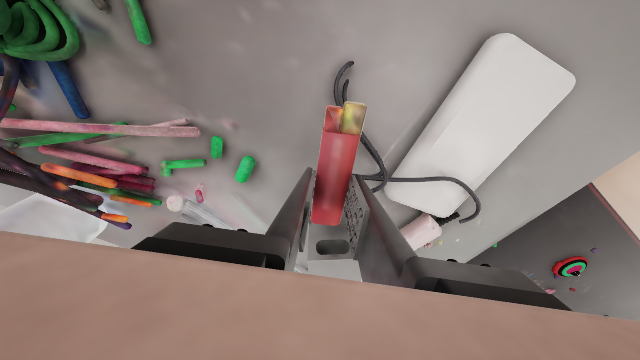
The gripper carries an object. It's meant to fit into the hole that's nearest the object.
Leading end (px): [325, 220]
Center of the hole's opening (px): [332, 246]
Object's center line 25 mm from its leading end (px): [330, 191]
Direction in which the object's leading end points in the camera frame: [-0.13, 0.85, 0.51]
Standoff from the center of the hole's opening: 16.8 mm
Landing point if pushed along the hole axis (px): [325, 237]
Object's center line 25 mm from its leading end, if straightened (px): [324, 191]
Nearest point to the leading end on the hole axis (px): [332, 229]
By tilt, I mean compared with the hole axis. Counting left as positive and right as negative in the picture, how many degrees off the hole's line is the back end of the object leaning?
-9°
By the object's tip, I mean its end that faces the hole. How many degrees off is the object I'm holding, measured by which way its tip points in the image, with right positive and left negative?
-9°
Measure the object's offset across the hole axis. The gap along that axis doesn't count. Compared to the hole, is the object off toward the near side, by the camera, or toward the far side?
Toward the far side, 8.8 mm.
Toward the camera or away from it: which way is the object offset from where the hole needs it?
Away
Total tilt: 9°
